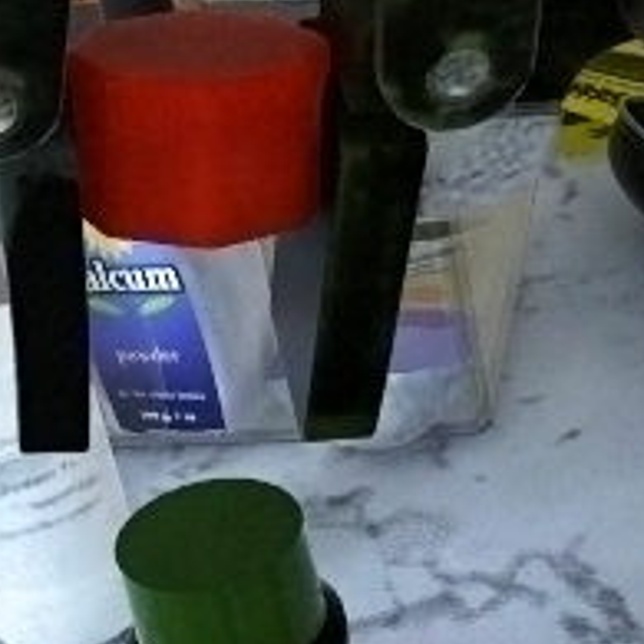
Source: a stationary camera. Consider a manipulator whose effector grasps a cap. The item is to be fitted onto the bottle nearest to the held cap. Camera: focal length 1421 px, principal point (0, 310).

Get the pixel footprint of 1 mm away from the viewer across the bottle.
5.4
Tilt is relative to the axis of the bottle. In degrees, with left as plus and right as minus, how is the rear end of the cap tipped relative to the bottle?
-13°
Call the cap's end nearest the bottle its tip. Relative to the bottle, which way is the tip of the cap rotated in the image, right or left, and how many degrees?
Left, 13 degrees
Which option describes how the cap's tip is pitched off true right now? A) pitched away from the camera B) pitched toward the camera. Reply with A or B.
A
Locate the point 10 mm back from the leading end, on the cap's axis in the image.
(194, 91)
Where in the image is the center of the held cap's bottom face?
(194, 195)
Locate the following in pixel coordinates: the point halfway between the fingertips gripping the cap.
(185, 378)
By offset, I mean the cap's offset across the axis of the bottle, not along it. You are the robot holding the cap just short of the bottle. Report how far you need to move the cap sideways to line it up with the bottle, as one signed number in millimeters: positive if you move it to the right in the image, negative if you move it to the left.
-7.3 mm
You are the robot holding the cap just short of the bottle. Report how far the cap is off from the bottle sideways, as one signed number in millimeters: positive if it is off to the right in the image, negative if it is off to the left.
+7.3 mm
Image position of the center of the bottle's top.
(206, 532)
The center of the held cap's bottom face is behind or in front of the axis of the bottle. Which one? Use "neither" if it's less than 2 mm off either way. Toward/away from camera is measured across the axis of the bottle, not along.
neither
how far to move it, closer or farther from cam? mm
farther, 1.2 mm
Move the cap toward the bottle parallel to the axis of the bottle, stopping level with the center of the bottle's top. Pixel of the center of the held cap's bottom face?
(277, 521)
